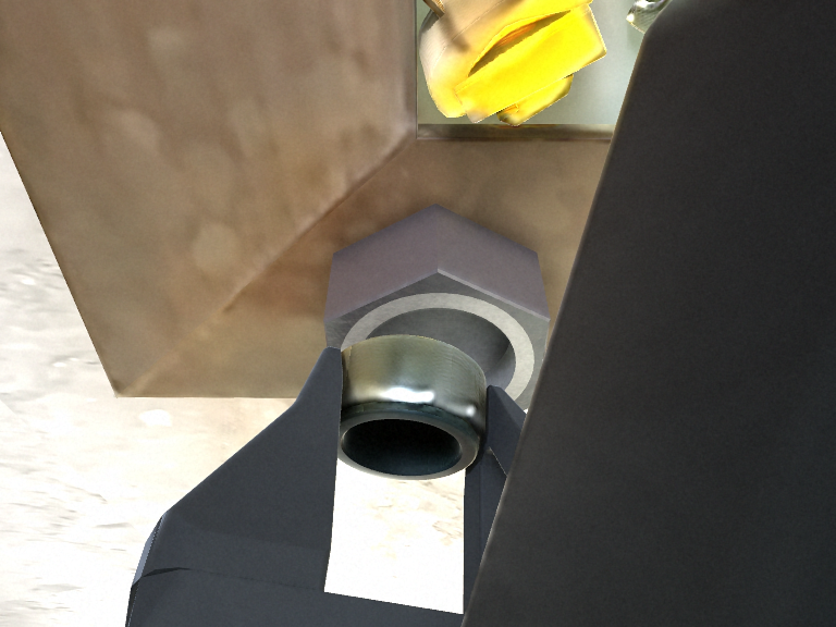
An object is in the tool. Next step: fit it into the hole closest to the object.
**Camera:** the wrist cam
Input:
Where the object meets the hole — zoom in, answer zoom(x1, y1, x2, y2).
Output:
zoom(200, 110, 630, 540)
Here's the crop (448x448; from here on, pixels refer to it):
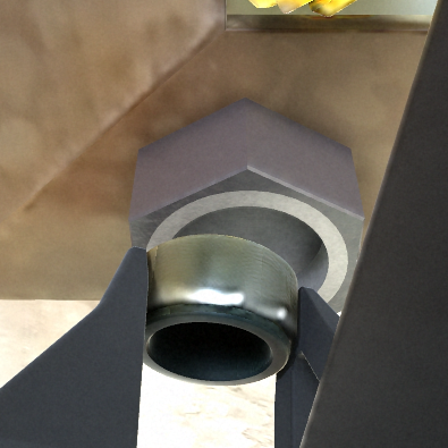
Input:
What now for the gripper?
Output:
Tilt the object's rear end 4.3° right and 10.2° closer to the camera, pivoting on its leading end. Shift the object 6.6 mm right and 4.1 mm farther from the camera. Then guide it straight in.
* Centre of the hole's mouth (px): x=245, y=267
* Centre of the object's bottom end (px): x=216, y=279
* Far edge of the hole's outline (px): x=245, y=321
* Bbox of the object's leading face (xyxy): [136, 231, 297, 319]
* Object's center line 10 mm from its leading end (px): x=212, y=319
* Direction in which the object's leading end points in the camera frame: [0.07, -0.79, 0.61]
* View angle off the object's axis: 57.7°
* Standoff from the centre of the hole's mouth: 7.2 mm
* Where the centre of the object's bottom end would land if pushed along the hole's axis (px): x=216, y=255
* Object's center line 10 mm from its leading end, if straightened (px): x=216, y=314
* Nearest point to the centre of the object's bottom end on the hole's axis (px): x=246, y=291
